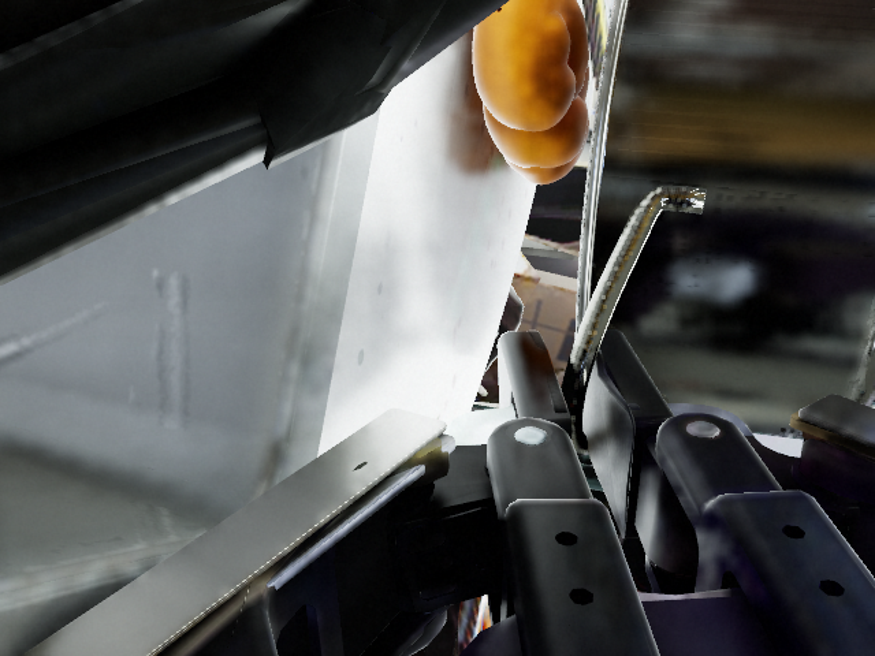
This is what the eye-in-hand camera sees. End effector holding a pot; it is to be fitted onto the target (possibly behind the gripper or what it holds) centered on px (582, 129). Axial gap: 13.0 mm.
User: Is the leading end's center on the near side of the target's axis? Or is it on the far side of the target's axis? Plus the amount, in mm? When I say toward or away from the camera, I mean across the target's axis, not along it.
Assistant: Unclear from this view: probably between 8 mm to the near side and 2 mm to the far side. A closer look or another angle would help.

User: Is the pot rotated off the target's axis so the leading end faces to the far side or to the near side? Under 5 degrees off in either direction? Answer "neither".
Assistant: neither

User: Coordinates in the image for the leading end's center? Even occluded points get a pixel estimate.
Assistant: (628, 167)

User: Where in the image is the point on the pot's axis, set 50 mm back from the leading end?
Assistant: (845, 187)

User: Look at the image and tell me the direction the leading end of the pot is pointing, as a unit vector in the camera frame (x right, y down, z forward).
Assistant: [-0.95, -0.14, 0.29]
